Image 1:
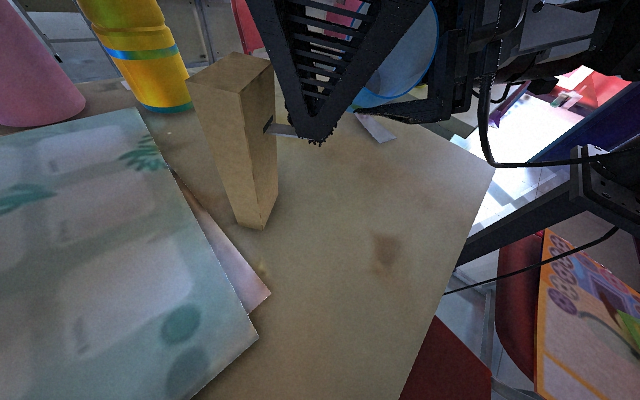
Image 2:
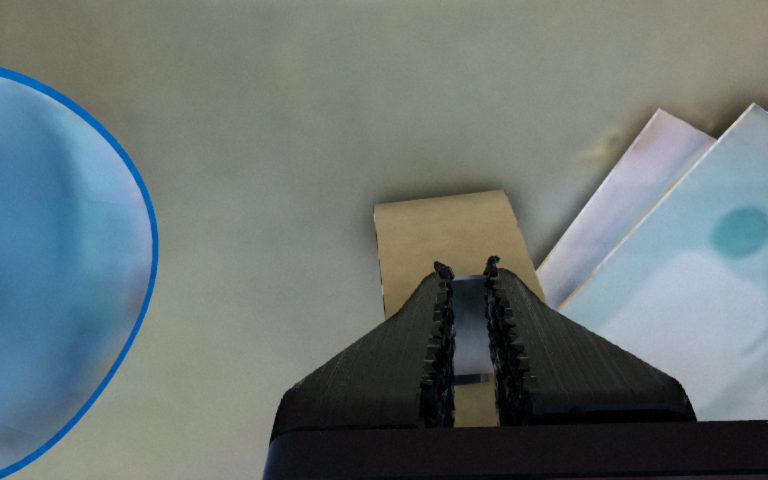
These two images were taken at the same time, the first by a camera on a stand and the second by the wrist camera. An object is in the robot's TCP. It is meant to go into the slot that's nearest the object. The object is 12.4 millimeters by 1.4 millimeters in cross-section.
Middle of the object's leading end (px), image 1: (269, 128)
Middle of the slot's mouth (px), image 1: (268, 124)
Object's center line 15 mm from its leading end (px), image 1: (293, 131)
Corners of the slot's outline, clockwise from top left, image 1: (272, 115), (272, 120), (264, 132), (263, 127)
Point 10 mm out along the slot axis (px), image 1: (283, 127)
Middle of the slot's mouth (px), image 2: (452, 380)
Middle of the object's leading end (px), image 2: (473, 372)
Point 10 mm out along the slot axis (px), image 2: (449, 348)
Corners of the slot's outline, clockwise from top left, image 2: (421, 378), (480, 371), (482, 381), (423, 388)
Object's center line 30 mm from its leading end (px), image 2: (469, 280)
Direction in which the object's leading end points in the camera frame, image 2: [0.10, 0.76, 0.64]
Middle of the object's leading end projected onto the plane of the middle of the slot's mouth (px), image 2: (474, 379)
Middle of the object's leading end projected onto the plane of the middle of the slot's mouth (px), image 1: (265, 127)
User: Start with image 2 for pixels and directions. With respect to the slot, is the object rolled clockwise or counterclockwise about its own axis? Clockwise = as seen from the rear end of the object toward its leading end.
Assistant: Clockwise
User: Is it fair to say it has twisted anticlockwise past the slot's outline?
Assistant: No
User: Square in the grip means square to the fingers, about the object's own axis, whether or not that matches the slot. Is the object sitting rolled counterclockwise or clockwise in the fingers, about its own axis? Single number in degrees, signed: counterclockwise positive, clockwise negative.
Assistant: 2
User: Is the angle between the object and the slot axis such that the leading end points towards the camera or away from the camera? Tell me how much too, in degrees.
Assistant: Away, 7°
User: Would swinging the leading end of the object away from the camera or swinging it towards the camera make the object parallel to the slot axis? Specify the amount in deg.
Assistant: Towards, 7°
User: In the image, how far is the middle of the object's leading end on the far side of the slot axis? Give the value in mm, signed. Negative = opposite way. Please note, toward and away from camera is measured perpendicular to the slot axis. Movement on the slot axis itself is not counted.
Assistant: 0
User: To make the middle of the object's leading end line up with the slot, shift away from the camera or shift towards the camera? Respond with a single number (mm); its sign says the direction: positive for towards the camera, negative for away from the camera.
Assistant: 0
